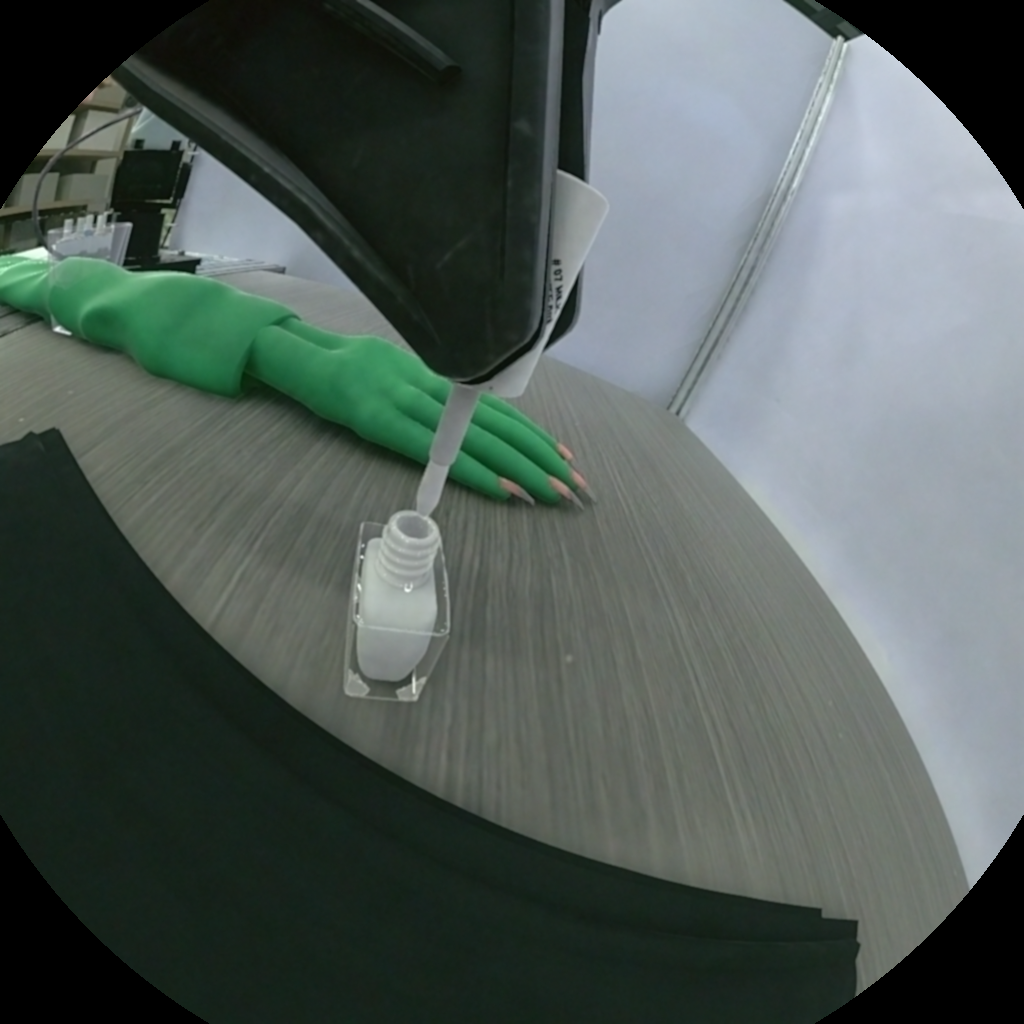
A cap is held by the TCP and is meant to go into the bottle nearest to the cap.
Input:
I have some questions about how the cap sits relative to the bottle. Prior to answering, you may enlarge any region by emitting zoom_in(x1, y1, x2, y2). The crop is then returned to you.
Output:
zoom_in(230, 330, 560, 660)
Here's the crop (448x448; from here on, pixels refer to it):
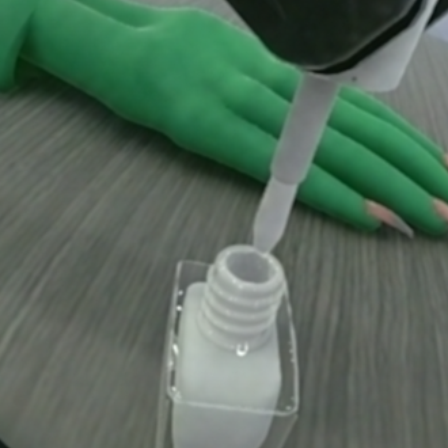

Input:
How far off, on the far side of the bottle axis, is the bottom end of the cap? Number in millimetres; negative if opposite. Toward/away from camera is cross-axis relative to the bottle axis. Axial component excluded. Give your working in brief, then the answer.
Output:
Leading end at (261, 249), bottle at (250, 265)
Gap along the axis ≈ 7.0 mm
Pushed straight in, it lands at (248, 288)
Its miss has a component of 22.3 px nearer to the camera
Scale that way ≈ 4.39 px/mm
Offset = 22.3 / 4.39 = 5.1 mm
Answer: -5.1
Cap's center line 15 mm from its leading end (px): (294, 151)
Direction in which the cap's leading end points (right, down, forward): [-0.38, 0.76, 0.52]
